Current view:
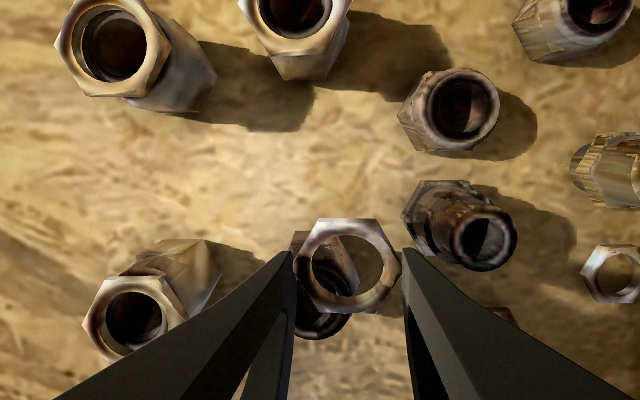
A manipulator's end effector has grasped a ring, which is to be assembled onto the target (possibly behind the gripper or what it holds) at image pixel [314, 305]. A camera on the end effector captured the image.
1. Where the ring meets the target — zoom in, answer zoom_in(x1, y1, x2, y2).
zoom_in(180, 90, 490, 400)
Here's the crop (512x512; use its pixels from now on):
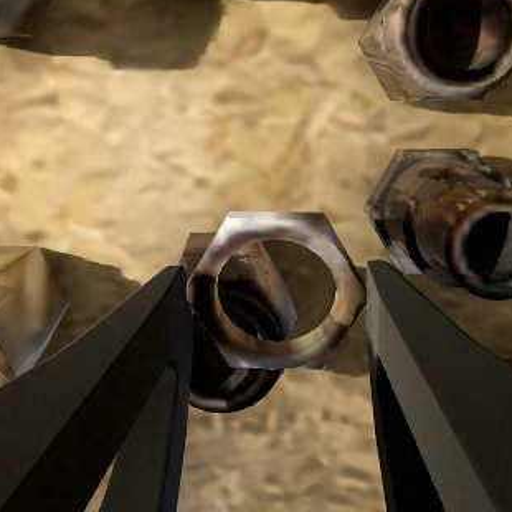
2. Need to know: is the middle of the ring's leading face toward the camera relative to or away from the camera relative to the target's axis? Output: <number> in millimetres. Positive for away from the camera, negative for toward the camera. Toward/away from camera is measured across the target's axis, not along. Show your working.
Leading end at (276, 287), target at (221, 355)
Gap along the axis ≈ 6.4 mm
Pushed straight on, it lands at (273, 276)
Its miss has a component of 73.3 px toward the camera
Scale that way ≈ 5.68 px/mm
Offset = 73.3 / 5.68 = 12.9 mm
Answer: -12.9
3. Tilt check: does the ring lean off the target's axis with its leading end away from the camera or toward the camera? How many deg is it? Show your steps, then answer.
If it were straight, the ring would be seen about 16° from end-on
It's seen about 24° from end-on
Its rear end leans 24 - 16 = 8° away from the camera, so its leading end points toward the camera
Answer: Toward, 8°
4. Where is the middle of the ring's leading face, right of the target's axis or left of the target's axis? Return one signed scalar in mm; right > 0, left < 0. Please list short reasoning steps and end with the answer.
Leading end at (276, 287), target at (221, 355)
Gap along the axis ≈ 6.4 mm
Pushed straight on, it lands at (273, 276)
Its miss has a component of 58.6 px right
Scale that way ≈ 5.86 px/mm
Offset = 58.6 / 5.86 = 10.0 mm
Answer: 10.0
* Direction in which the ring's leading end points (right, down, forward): [0.08, -0.26, 0.96]
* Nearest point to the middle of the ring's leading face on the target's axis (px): (221, 369)
